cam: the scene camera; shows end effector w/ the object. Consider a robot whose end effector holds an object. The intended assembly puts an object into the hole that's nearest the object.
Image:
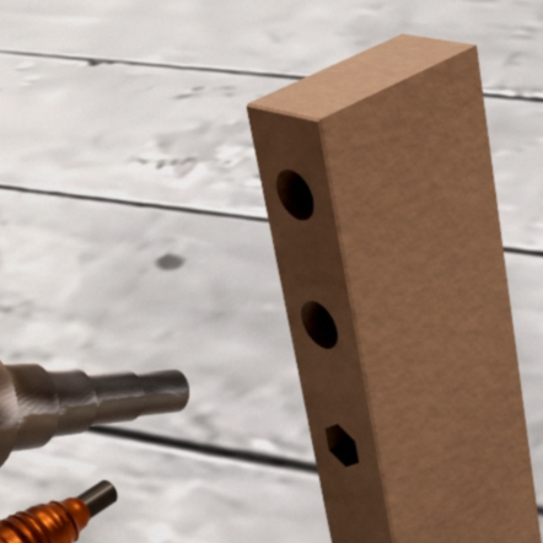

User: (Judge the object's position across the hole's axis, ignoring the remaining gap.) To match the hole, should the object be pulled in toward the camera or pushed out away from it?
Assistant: Pushed out
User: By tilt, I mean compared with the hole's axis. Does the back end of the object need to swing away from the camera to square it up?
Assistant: Yes
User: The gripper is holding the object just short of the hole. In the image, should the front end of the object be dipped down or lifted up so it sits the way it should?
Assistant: up
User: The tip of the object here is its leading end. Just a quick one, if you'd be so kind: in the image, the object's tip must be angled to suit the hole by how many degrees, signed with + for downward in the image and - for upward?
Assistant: -17°
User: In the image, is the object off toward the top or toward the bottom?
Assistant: Top
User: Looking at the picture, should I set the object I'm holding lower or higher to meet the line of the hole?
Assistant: lower
